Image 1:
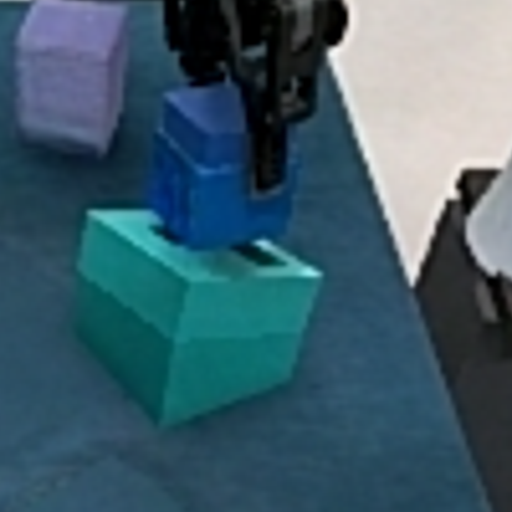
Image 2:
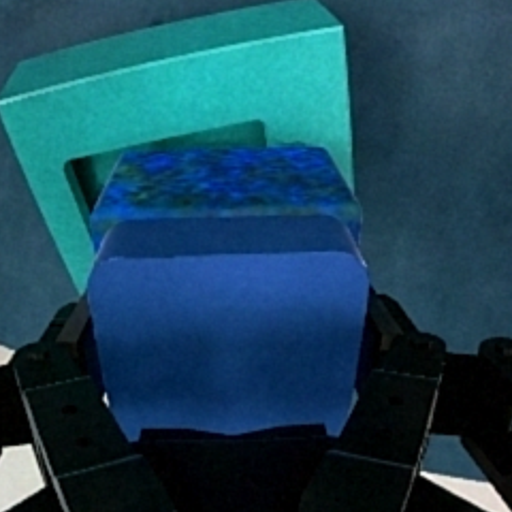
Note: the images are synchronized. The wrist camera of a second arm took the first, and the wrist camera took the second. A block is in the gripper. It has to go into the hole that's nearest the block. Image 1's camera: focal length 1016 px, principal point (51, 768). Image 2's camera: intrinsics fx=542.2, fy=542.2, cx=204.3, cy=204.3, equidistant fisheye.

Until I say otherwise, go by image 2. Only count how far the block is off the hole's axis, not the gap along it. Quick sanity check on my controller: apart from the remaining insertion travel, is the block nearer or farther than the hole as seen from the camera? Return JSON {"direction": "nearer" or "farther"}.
{"direction": "farther"}
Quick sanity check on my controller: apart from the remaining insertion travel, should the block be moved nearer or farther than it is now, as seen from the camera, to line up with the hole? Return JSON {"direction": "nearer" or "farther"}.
{"direction": "nearer"}
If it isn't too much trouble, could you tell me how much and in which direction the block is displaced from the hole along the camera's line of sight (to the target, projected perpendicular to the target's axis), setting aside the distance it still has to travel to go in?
2 mm away from the camera
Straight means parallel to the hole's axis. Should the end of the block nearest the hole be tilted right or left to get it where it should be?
left
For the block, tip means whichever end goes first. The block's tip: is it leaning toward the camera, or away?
away
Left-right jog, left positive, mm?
13 mm
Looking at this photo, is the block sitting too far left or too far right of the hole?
It's sitting too far right.
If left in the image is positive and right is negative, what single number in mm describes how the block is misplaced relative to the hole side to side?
-13 mm
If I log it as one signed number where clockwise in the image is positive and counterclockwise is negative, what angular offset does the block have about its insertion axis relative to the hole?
9°
